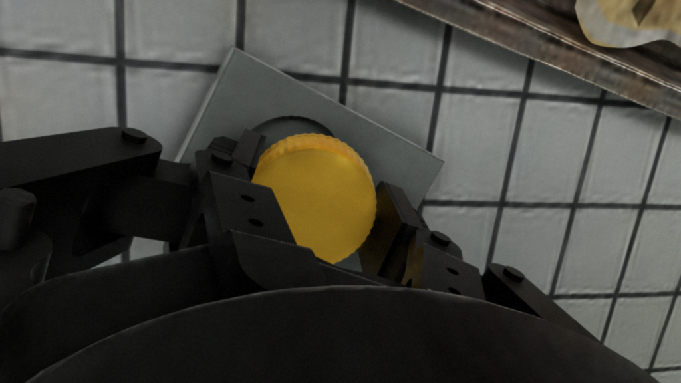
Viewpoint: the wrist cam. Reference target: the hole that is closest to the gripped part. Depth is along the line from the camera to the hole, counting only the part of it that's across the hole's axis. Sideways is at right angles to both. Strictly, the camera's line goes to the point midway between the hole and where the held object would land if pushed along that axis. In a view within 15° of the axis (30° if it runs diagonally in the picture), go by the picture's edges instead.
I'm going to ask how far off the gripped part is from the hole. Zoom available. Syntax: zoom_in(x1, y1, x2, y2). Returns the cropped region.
zoom_in(140, 20, 420, 300)
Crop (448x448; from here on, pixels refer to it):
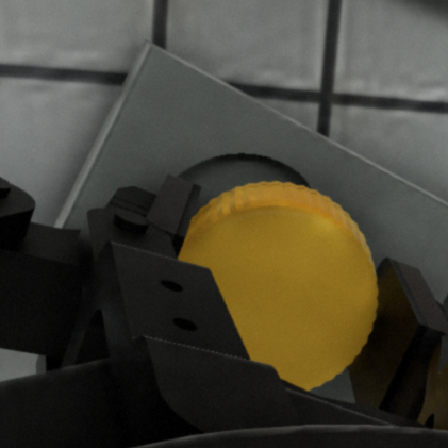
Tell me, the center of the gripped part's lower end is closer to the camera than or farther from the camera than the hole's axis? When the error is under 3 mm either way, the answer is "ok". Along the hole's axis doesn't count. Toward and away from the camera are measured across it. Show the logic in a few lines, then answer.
Leading end at [272, 279], hole at [239, 249]
Gap along the axis ≈ 18.9 mm
Pushed straight in, it lands at [254, 250]
Its miss has a component of 8.8 px farther from the camera
Scale that way ≈ 4.36 px/mm
Offset = 8.8 / 4.36 = 2.0 mm
=> ok
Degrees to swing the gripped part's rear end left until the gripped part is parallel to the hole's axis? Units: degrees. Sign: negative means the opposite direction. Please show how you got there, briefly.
Leading end at [272, 279]
10 mm back along its center line: [273, 298]
If it were straight, that would be at [282, 297]
The difference has a component of 8.8 px left
At about 5.42 px/mm, that's 8.8 / 5.42 = 1.6 mm
Its rear end leans asin(1.6 / 10) = 9° that way, so its leading end points right
=> -9
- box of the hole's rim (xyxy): [140, 153, 332, 338]
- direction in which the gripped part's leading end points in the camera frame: [-0.07, -0.34, 0.94]
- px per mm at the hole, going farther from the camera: 4.4
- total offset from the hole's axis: 3.4 mm
